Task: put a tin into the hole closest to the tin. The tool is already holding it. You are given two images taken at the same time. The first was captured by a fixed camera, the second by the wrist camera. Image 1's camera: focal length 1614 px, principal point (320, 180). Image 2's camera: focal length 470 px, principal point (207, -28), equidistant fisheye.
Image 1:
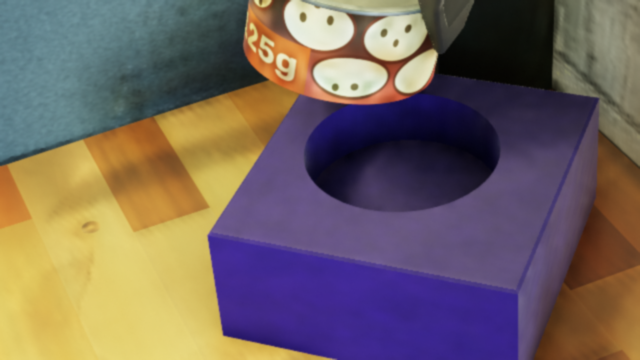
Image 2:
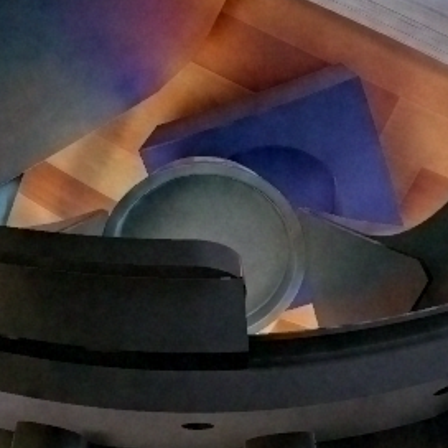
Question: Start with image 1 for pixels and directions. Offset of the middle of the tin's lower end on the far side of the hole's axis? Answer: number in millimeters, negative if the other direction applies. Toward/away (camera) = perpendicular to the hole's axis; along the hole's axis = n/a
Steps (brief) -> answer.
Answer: Image 1: leading end at (339, 56), hole at (401, 149)
Image 2: leading end at (203, 233), hole at (270, 212)
Let g be the gap along the axis, d the offset away from image 1's camera, and s the offset to the right in image 1
s ≈ -17.9 mm
In image 1 it looks 31.3 mm out along the axis: 0.8 g + 0.6 d + 0.01 s = 31.3
In image 2 it looks 6.3 mm out along the axis: 0.44 g - 0.73 d - 0.52 s = 6.3
Solving: g = 25.0 mm, d = 19.2 mm
Answer: 19.2
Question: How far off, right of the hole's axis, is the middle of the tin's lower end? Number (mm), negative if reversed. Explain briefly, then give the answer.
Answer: Leading end at (339, 56), hole at (401, 149)
Gap along the axis ≈ 25.0 mm
Pushed straight in, it lands at (344, 119)
Its miss has a component of 54.8 px left
Scale that way ≈ 3.07 px/mm
Offset = 54.8 / 3.07 = 17.9 mm
Answer: -17.9
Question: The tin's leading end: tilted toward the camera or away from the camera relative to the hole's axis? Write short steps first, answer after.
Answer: If it were straight, the tin would be seen about 57° from end-on
It's seen about 63° from end-on
Its back end leans 63 - 57 = 6° away from the camera, so its leading end points toward the camera
Answer: Toward
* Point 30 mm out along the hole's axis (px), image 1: (397, 72)
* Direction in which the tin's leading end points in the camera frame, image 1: [-0.14, 0.84, 0.53]
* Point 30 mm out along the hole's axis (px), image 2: (272, 246)
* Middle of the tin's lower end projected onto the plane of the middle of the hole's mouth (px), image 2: (208, 207)
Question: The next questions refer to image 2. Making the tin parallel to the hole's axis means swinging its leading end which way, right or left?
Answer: Right
